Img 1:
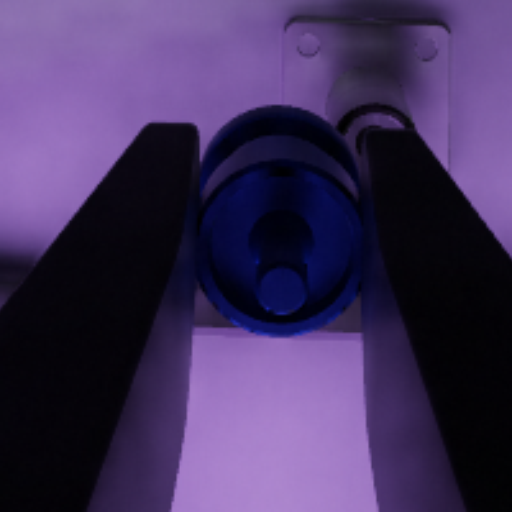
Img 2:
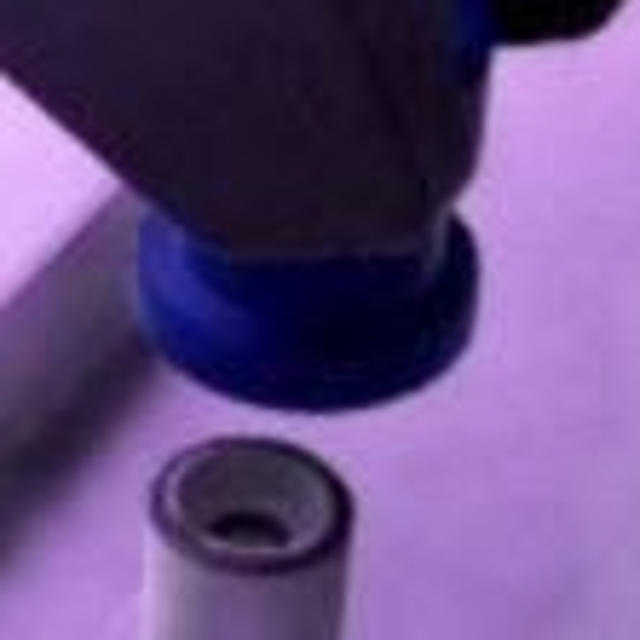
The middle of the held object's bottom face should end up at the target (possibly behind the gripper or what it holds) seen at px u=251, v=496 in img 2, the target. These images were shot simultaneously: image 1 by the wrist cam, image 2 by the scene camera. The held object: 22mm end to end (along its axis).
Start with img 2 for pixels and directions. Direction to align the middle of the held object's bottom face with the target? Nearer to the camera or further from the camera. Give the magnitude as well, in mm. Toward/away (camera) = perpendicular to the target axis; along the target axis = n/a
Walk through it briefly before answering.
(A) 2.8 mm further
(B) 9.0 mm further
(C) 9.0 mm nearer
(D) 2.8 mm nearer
Img 2: leading end at (302, 311), target at (251, 496)
Img 1: leading end at (278, 184), target at (375, 151)
Let g be the gap along the axis, d the offset away from img 2's camera, and s the offset to the right in img 2
s ≈ 1.5 mm
In img 2 it looks 8.0 mm out along the axis: 0.76 g + 0.65 d = 8.0
In img 1 it looks -9.1 mm across the axis (right is positive): -0.98 d - 0.18 s = -9.1
Solving: g = 2.8 mm, d = 9.0 mm
Answer: C
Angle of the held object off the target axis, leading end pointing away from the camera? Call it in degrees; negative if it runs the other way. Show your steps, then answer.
If it were straight, the held object would be seen about 53° from end-on
It's seen about 51° from end-on
Its back end leans 53 - 51 = 2° nearer to the camera, so its leading end points further from the camera
Answer: 2
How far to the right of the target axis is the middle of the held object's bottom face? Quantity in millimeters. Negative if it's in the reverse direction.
1.5
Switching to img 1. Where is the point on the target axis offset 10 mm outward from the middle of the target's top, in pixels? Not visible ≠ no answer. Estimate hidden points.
(384, 188)
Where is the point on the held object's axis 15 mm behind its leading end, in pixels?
(281, 249)
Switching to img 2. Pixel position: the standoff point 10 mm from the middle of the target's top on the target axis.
(266, 302)
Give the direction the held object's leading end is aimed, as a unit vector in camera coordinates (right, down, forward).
[0.04, 0.80, 0.59]
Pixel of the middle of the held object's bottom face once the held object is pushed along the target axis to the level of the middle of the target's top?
(297, 363)
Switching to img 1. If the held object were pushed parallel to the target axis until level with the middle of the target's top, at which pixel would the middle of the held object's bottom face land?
(279, 173)
